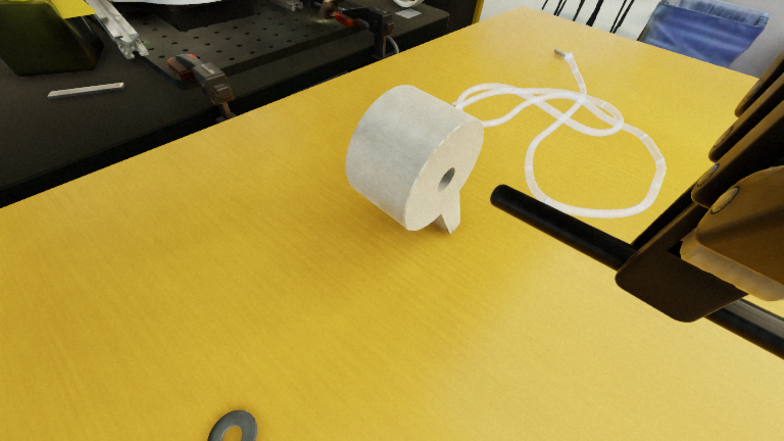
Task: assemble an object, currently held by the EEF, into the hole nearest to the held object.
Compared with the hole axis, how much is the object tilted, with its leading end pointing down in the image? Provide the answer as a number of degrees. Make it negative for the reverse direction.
+4

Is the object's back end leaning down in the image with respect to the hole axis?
No

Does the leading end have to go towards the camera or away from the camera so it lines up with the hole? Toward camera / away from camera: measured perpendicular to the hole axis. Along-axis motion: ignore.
Away

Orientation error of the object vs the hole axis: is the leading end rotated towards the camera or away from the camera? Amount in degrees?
Away, 5°

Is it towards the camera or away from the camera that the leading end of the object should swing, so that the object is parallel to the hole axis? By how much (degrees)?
Towards, 5°
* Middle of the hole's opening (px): (446, 179)
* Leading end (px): (493, 192)
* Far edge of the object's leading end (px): (496, 194)
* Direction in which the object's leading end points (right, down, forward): [-0.72, -0.49, 0.48]
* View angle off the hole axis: 71°

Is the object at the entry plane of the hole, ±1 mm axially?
No
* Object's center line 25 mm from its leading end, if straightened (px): (550, 226)
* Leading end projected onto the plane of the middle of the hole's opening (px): (449, 166)
